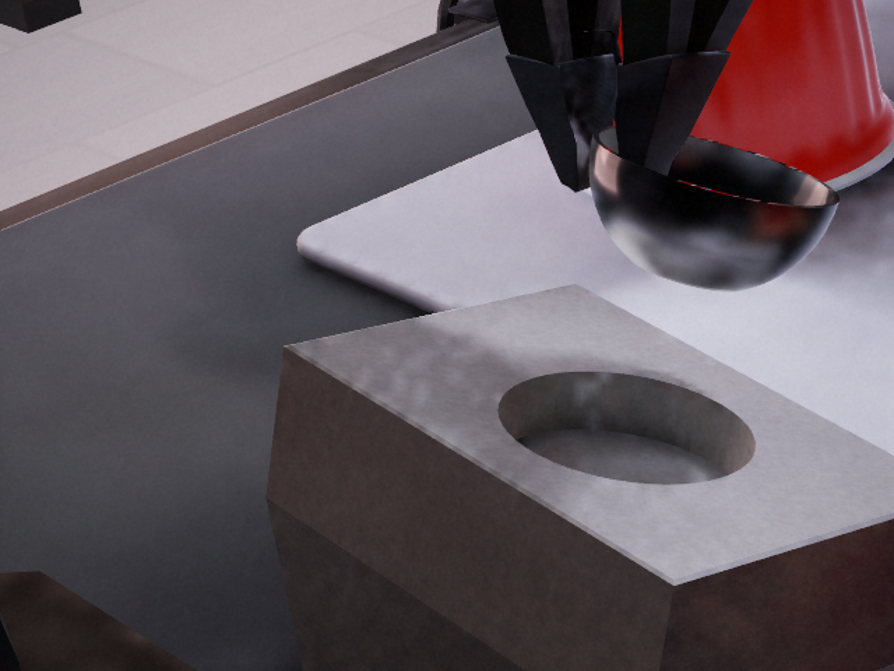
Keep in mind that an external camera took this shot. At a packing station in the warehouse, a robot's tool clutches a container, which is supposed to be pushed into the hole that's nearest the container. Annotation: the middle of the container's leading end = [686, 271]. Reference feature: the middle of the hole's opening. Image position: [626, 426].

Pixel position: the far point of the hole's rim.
[635, 375]
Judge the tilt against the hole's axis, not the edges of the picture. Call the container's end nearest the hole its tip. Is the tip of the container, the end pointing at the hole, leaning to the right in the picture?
No
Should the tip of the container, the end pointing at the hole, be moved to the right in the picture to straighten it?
Yes
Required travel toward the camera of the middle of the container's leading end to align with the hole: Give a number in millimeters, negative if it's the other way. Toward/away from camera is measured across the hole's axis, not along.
14.6
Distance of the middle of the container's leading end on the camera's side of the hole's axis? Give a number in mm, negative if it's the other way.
-14.6
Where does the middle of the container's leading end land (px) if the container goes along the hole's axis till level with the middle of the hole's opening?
[664, 403]
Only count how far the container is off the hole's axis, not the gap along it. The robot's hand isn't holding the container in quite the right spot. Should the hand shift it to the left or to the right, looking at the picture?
It should shift it to the left.
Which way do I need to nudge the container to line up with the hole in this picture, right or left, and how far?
Left, 6.8 mm
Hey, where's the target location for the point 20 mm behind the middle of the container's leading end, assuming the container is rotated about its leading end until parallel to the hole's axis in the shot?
[702, 178]
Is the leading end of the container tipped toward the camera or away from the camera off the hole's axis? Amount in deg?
toward, 8 degrees
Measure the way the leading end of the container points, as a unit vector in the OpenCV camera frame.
[-0.24, 0.93, 0.26]
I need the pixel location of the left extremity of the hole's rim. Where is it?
[498, 404]
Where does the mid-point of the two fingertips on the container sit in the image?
[616, 190]
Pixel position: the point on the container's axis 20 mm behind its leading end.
[713, 177]
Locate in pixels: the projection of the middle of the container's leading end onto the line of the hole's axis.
[648, 291]
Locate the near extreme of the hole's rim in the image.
[617, 480]
